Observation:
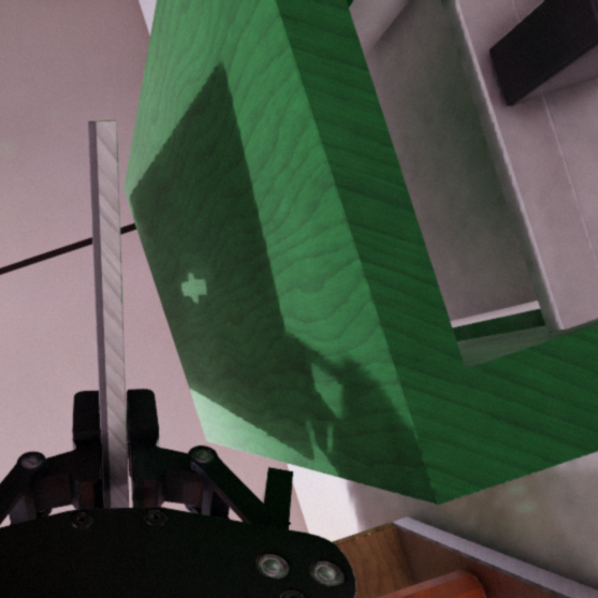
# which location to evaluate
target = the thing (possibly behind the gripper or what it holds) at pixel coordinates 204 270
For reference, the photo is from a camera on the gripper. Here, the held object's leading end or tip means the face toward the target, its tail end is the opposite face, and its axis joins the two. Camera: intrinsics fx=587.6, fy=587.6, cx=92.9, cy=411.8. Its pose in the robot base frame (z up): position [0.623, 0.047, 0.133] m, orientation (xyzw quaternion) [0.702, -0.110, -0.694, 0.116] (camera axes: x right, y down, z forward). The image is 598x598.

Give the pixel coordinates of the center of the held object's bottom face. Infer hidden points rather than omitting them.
(117, 326)
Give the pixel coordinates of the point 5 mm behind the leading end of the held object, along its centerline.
(105, 326)
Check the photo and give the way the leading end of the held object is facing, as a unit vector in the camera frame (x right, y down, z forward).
[1.00, -0.04, -0.03]
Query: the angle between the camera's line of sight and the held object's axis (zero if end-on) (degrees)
89
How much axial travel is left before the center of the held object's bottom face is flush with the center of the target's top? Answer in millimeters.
34.8 mm
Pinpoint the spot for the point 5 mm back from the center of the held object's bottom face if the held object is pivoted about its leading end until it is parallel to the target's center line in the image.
(105, 330)
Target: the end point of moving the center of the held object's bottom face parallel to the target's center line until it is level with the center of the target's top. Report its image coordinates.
(199, 299)
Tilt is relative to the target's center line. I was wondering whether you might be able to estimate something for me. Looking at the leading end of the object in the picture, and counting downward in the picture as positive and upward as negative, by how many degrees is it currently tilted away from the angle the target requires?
+16°
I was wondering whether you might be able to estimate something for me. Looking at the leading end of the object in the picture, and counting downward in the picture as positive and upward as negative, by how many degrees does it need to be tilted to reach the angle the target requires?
-16°
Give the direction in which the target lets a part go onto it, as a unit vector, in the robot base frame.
[0.00, 0.00, -1.00]
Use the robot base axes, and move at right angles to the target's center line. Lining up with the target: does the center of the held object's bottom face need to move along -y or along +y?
+y
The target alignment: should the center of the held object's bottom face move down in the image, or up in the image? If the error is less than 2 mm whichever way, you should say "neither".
up
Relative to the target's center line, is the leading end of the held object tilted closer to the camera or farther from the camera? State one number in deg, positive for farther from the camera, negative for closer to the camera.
-5
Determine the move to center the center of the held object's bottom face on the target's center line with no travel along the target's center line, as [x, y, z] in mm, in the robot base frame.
[21.0, 7.1, 0.0]
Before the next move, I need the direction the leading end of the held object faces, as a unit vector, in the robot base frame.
[0.04, -0.28, -0.96]
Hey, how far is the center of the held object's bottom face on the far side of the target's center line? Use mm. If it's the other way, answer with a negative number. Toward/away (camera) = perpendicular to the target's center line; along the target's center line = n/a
19.9
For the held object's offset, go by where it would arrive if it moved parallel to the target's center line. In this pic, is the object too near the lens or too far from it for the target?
Too far
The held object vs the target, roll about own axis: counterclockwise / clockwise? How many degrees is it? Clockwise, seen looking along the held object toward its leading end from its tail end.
12° clockwise
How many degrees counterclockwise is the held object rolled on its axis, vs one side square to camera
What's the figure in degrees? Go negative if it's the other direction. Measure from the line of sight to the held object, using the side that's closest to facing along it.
-4
